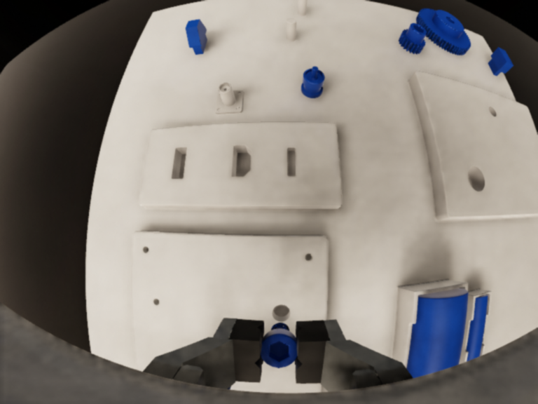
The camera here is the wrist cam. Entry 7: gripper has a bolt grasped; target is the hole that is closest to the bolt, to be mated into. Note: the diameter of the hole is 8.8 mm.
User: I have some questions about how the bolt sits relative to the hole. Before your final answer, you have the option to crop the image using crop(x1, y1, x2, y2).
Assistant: crop(240, 270, 340, 370)
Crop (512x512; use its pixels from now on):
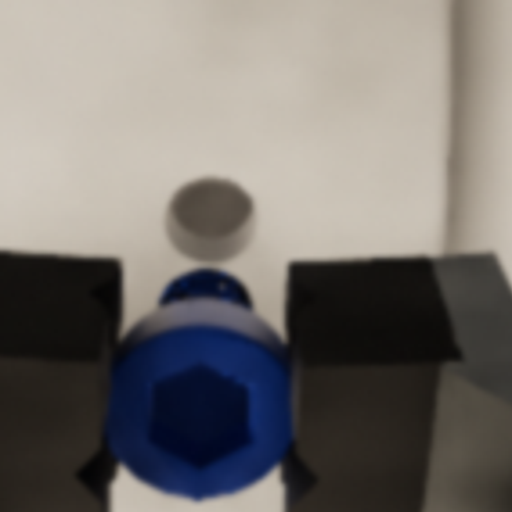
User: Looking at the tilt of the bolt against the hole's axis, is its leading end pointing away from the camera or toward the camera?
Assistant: away
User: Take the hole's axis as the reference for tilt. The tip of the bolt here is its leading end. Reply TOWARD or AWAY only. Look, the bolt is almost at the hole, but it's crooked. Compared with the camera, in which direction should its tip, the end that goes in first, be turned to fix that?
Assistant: TOWARD
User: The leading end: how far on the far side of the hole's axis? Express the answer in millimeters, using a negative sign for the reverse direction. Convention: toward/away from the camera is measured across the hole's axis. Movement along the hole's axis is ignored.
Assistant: 4.0
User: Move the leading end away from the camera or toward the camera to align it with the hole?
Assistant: toward
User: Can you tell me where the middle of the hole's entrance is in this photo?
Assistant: (211, 220)
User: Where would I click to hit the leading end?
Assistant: (205, 311)
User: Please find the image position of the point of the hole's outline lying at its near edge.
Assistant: (212, 177)
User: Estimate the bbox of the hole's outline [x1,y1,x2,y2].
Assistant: [166, 178, 256, 261]
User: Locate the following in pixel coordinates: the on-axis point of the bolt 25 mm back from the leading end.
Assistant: (200, 401)
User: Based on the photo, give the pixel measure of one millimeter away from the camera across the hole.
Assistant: 9.4
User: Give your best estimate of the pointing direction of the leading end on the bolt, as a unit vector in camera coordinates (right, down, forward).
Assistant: [0.06, 0.27, 0.96]
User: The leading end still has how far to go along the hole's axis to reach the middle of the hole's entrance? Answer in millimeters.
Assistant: Unclear from nearly end-on: roughly 11 to 25 mm. A side view would settle it.
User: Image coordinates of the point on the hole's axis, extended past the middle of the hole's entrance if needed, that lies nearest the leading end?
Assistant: (210, 269)
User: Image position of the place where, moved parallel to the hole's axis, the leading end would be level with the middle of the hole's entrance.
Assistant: (207, 257)
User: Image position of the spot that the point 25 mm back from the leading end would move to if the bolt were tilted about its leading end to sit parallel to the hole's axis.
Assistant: (201, 425)
